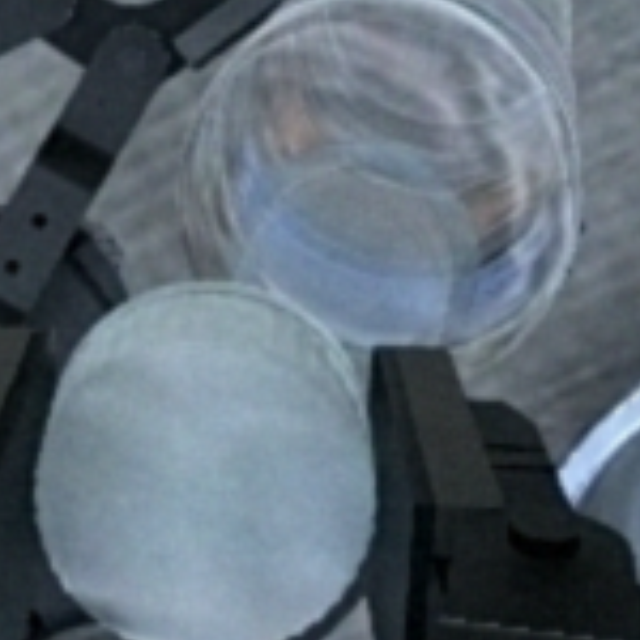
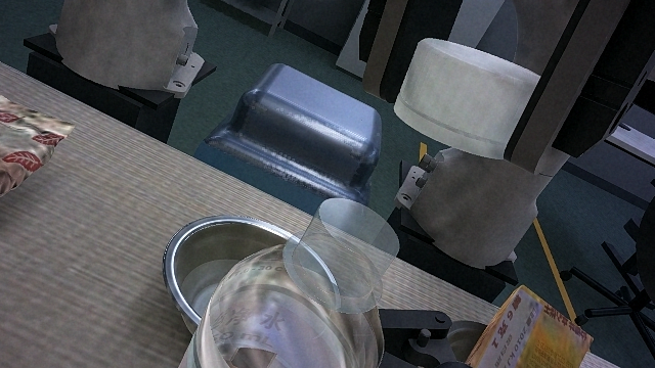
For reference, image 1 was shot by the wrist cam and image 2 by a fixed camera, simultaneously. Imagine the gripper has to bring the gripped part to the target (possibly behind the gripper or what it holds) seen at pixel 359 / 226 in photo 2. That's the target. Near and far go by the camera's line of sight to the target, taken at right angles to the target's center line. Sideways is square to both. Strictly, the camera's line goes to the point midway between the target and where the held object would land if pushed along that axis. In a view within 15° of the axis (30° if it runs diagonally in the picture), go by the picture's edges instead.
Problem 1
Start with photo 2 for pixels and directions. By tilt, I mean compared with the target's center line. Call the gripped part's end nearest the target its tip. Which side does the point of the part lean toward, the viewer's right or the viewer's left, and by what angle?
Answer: The viewer's right, 9.3°
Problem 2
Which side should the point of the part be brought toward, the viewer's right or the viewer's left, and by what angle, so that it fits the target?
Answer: The viewer's left, 9.3°
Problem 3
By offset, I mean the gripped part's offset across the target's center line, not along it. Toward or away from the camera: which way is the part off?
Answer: Toward the camera
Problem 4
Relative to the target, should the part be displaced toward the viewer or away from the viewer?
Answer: Away from the viewer
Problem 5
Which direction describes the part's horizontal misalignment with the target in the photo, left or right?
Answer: Right
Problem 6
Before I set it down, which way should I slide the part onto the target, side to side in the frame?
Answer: Left
